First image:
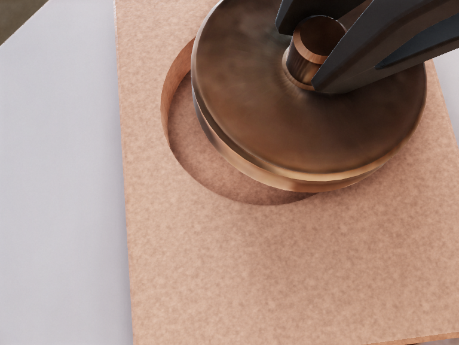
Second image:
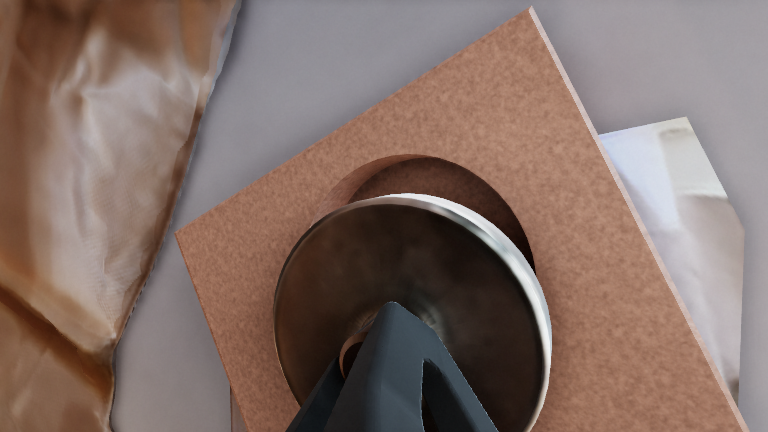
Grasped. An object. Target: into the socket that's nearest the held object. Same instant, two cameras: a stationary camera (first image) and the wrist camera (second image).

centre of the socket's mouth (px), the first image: (264, 103)
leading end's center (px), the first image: (301, 88)
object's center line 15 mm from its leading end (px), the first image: (312, 62)
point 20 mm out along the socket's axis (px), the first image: (269, 73)
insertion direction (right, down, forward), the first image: [0.01, 0.28, 0.96]
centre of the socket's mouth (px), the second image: (406, 279)
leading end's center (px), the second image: (411, 324)
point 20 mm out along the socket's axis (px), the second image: (374, 295)
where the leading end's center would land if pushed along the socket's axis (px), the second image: (421, 316)
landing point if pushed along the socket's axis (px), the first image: (297, 99)
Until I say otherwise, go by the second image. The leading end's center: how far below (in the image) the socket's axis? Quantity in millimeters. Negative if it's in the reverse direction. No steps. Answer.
10
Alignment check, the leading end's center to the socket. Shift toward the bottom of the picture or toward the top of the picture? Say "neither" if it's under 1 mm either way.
up
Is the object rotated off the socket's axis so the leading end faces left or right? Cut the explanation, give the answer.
left
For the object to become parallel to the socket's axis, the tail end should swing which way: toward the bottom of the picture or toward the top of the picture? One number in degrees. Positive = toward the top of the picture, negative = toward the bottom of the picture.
3
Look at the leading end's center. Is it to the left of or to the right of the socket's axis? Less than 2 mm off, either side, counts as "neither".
right
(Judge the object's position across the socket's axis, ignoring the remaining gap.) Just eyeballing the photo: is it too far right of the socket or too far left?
It's too far right.
